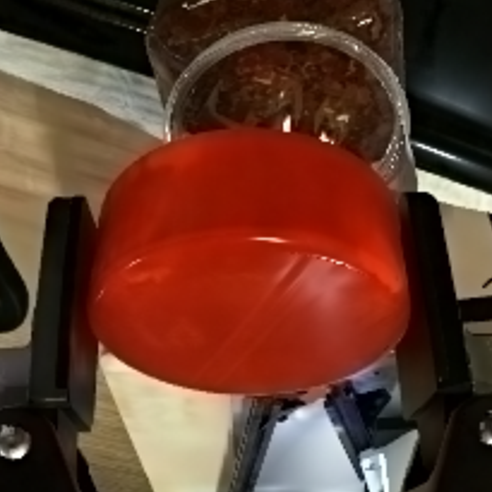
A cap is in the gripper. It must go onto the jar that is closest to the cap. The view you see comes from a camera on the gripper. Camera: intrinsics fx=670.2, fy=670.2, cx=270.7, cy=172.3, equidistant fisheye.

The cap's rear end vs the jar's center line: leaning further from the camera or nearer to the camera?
Further
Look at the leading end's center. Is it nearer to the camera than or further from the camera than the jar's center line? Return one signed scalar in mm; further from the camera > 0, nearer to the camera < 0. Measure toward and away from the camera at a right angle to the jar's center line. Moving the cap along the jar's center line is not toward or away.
1.7
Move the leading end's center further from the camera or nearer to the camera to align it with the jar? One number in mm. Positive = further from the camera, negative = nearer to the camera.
-1.7
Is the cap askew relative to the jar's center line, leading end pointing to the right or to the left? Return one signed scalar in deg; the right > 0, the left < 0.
-0.2
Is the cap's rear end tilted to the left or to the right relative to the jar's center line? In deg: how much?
0.2° right
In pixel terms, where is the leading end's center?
[248, 233]
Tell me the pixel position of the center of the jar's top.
[289, 201]
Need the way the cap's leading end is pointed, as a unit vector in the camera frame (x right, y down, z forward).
[-0.02, -0.74, 0.67]
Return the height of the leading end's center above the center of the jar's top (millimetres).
7.1
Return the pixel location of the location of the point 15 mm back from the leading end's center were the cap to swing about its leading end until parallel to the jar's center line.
[247, 294]
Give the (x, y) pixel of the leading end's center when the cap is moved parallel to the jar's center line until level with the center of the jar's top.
[248, 208]
